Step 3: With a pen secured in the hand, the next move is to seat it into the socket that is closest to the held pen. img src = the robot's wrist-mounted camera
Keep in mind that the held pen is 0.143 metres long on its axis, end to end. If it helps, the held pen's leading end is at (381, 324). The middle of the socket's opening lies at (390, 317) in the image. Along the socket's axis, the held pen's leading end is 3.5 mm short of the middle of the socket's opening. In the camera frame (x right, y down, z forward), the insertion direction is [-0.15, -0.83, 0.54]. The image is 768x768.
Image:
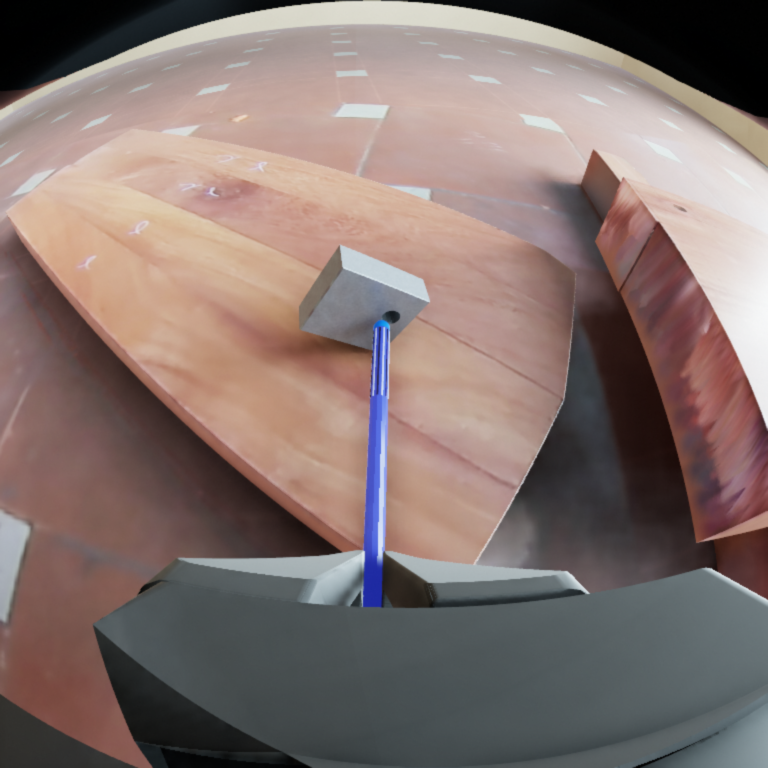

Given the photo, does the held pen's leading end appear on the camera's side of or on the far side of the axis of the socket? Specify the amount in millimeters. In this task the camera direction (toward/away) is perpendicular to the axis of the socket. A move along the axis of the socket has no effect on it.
Camera's side, 0.9 mm
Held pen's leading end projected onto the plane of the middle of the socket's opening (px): (380, 318)

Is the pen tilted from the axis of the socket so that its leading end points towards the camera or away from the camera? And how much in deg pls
Away, 3 degrees

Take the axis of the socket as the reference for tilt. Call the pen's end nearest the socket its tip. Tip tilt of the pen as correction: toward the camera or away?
As correction, the tip should be tilted 3° toward the camera.
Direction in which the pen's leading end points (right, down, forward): [0.02, -0.82, 0.57]
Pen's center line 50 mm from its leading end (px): (377, 431)
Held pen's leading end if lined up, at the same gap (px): (392, 323)

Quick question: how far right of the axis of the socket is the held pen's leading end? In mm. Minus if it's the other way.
-4.3

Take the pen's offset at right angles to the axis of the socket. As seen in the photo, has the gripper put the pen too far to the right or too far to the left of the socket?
It has put it too far to the left.
